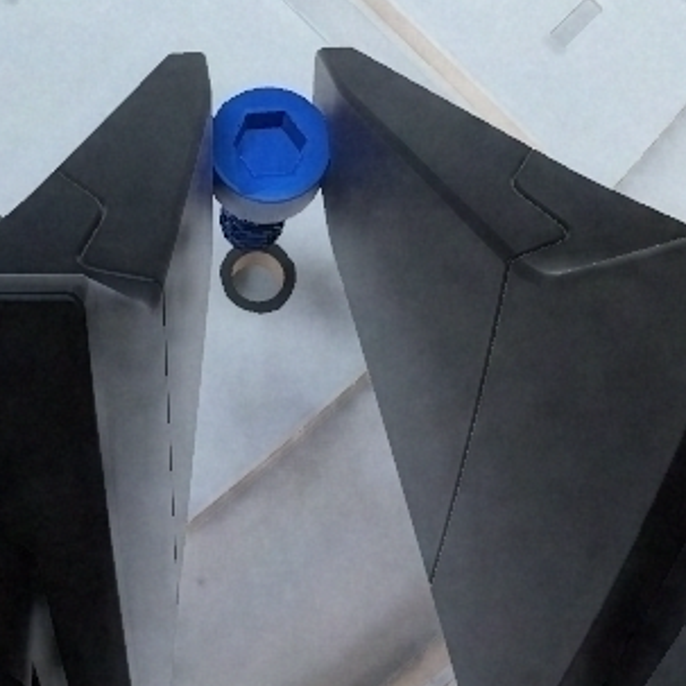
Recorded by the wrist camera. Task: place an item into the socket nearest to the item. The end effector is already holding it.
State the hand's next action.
Move the item 4 mm right and 3 mm up in the image. Then push it straight in.
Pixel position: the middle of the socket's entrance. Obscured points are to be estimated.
x=258, y=275
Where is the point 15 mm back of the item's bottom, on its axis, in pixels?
x=258, y=183
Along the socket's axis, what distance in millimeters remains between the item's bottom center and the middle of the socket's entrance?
Can't tell exactly from nearly end-on: about 31 to 48 mm. A look from the side would help.
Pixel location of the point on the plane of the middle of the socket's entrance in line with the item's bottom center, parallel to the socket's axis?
x=235, y=290
